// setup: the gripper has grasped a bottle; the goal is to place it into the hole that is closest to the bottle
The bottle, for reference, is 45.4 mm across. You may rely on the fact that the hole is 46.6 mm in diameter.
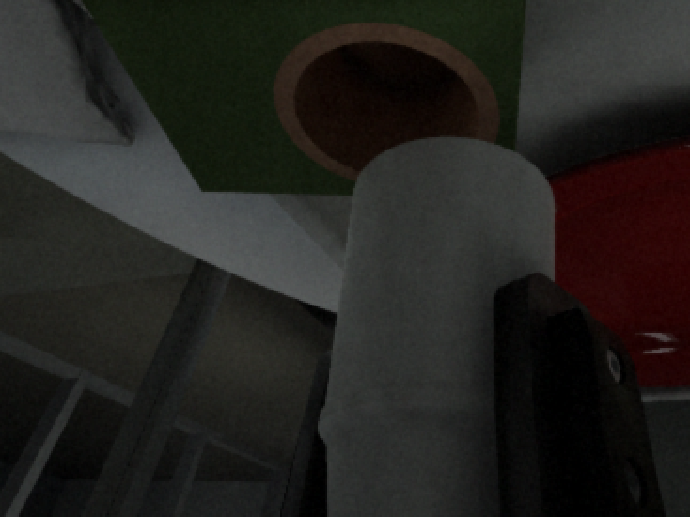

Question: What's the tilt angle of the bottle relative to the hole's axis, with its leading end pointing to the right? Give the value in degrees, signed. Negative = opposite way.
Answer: -0.6
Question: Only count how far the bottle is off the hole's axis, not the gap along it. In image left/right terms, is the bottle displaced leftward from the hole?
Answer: No
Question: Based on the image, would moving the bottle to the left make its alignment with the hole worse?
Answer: No
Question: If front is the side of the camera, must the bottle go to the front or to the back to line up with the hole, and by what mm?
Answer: To the front, 2 mm.
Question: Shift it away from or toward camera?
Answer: Toward
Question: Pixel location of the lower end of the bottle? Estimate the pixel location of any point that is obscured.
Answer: (453, 205)
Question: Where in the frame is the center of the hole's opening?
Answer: (387, 118)
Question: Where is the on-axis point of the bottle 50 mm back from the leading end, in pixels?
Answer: (437, 447)
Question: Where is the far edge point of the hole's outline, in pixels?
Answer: (383, 177)
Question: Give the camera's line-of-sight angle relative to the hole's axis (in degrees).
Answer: 44.9 degrees
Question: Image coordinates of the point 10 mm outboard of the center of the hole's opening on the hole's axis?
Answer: (380, 147)
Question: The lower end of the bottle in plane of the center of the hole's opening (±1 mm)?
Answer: No
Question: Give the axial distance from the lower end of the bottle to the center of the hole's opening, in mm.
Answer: 22 mm
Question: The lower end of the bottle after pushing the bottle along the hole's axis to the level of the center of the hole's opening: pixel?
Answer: (459, 136)
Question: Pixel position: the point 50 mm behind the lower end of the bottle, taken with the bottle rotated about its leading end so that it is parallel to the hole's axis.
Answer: (433, 448)
